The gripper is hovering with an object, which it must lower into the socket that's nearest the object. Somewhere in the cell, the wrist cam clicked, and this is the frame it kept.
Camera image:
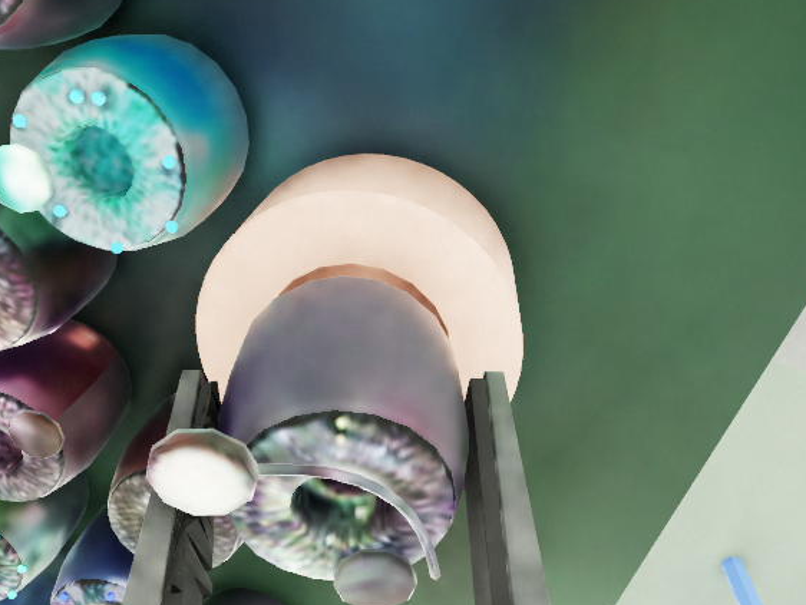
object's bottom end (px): [347, 363]
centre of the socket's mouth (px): [354, 353]
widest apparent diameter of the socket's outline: 193 px
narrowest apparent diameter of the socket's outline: 166 px
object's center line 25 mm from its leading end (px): [343, 432]
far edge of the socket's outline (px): [331, 428]
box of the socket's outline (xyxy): [261, 264, 450, 431]
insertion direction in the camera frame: [0.14, -0.49, 0.86]
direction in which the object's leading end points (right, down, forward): [0.01, -0.57, 0.82]
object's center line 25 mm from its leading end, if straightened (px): [328, 422]
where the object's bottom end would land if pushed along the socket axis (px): [359, 323]
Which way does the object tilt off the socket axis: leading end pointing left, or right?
left
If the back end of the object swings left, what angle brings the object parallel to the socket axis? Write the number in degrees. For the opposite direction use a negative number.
+8
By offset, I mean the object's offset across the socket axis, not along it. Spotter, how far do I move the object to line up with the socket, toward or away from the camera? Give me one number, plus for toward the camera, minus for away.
-9.5 mm
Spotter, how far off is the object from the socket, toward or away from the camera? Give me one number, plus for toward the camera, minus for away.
+9.5 mm
